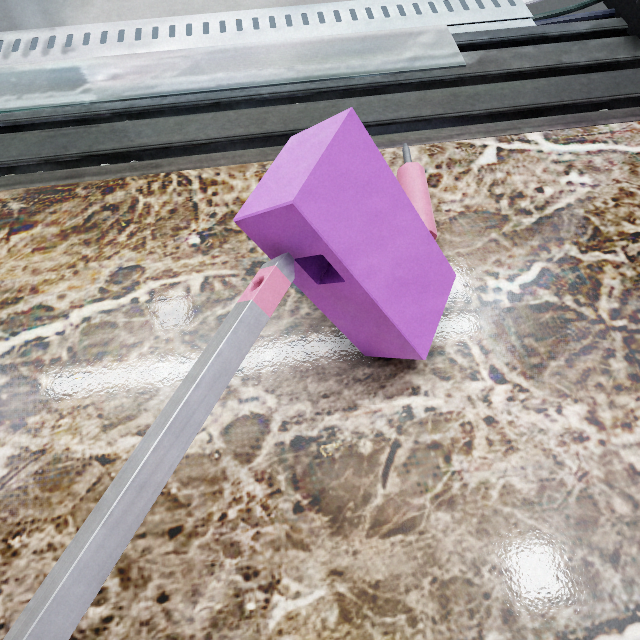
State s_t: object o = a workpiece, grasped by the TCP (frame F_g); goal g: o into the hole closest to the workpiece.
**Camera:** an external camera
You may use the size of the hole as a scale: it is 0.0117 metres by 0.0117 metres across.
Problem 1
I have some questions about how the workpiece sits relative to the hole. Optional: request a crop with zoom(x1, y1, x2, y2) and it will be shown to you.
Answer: zoom(240, 160, 420, 340)
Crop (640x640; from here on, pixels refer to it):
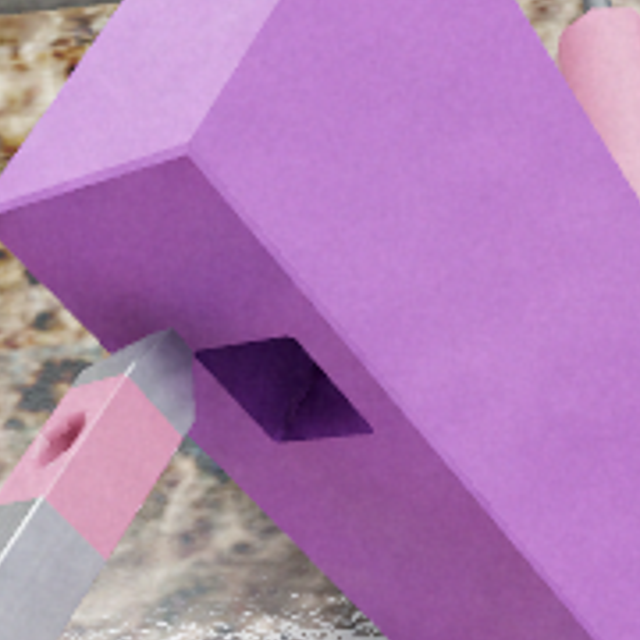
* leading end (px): [173, 341]
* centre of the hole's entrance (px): [283, 392]
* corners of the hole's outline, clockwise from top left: [190, 351], [291, 334], [377, 433], [275, 443]
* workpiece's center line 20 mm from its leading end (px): [46, 534]
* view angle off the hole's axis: 60°
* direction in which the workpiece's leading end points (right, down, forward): [0.42, -0.76, 0.50]
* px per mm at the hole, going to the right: 12.5
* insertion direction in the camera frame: [0.41, -0.81, 0.41]
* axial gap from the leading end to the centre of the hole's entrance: 2.2 mm
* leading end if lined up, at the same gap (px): [271, 413]
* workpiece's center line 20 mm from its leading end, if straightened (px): [50, 548]
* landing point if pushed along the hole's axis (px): [186, 320]
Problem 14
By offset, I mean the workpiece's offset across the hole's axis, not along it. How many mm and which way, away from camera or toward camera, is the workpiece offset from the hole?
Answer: 2.1 mm toward the camera.
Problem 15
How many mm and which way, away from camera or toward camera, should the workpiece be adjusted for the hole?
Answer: 2.1 mm away from the camera.
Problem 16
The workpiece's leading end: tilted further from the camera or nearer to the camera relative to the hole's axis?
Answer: further
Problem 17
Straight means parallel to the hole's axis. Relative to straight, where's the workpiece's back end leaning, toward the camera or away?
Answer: It's leaning toward the camera.
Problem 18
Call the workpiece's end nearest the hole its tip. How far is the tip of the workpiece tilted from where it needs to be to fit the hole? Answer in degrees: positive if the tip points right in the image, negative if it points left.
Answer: +2°
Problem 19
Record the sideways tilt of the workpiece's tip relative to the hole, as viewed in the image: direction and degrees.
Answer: Right, 2°
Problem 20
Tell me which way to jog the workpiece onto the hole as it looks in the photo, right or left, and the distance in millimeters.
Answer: Right, 9.4 millimeters
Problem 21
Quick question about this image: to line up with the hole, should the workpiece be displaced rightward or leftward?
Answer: It should be displaced rightward.
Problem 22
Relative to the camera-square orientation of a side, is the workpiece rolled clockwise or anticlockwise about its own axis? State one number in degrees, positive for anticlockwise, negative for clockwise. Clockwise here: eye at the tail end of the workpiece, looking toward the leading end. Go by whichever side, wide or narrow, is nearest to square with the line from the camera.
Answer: -26
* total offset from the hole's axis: 9.7 mm
